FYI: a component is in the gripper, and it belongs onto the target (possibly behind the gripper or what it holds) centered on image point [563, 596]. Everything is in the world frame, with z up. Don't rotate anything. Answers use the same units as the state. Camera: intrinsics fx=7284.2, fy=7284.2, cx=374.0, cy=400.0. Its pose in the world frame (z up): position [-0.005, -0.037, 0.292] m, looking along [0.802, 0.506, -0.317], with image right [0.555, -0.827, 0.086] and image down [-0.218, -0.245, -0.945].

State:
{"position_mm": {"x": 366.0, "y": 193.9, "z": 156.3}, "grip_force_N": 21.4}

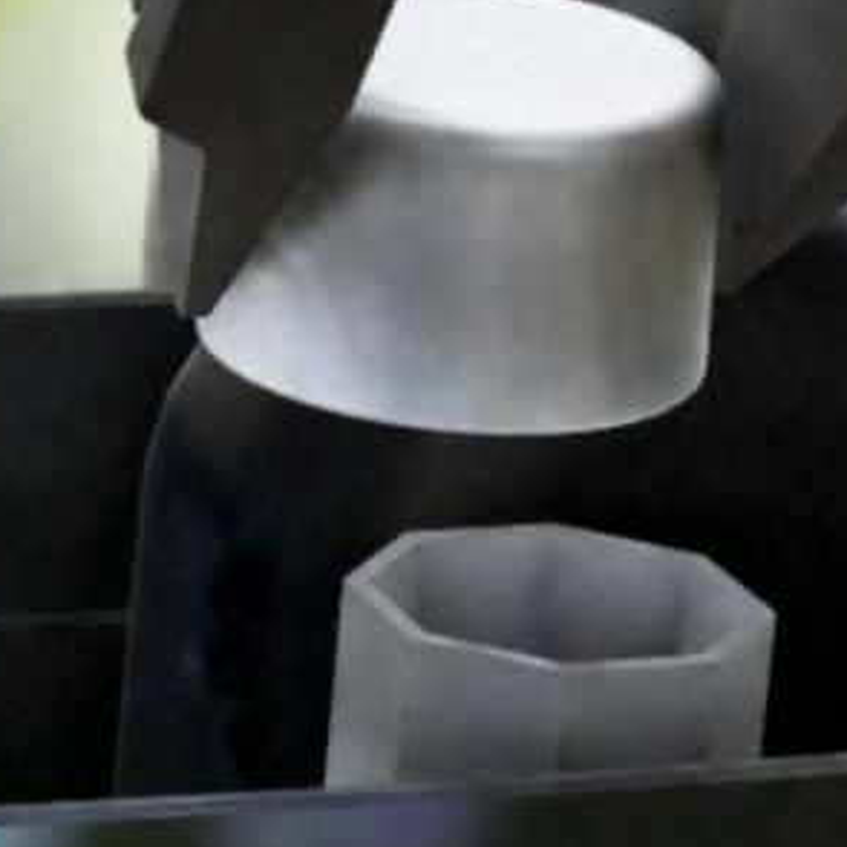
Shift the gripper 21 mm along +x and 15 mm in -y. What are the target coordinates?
{"x": 387.0, "y": 178.9, "z": 156.3}
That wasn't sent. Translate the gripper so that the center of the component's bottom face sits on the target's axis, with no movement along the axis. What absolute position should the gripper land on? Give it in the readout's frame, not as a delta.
{"x": 373.4, "y": 188.4, "z": 156.3}
